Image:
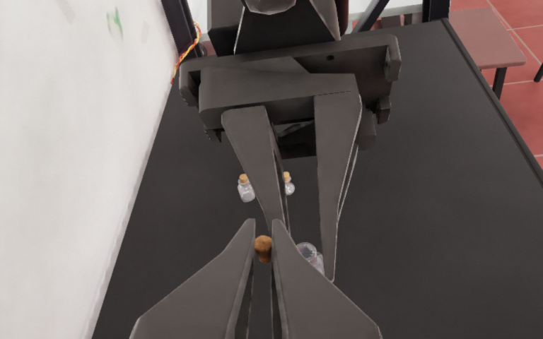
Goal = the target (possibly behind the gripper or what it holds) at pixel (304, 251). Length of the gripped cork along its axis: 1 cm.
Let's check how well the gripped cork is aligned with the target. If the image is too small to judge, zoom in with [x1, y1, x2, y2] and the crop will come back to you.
[210, 219, 330, 339]
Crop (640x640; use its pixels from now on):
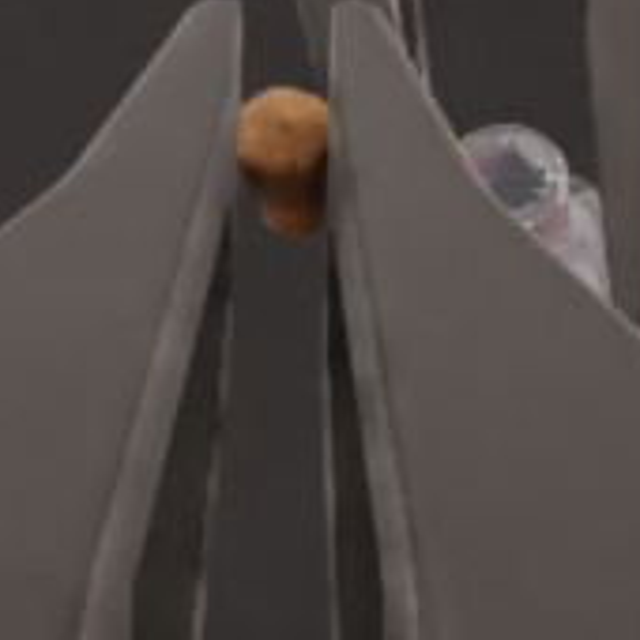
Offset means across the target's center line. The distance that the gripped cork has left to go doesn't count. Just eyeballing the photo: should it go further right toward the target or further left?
It should go further right.
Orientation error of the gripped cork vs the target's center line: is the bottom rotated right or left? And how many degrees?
0 degrees
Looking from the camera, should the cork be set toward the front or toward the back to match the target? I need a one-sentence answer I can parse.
It should be set toward the back.
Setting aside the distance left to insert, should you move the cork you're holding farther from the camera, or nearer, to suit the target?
Farther
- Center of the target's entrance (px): [501, 175]
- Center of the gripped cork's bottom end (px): [301, 210]
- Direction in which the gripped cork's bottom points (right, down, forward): [0.15, 0.73, 0.67]
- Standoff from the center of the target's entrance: 0.0116 m
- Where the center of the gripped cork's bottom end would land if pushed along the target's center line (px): [326, 300]
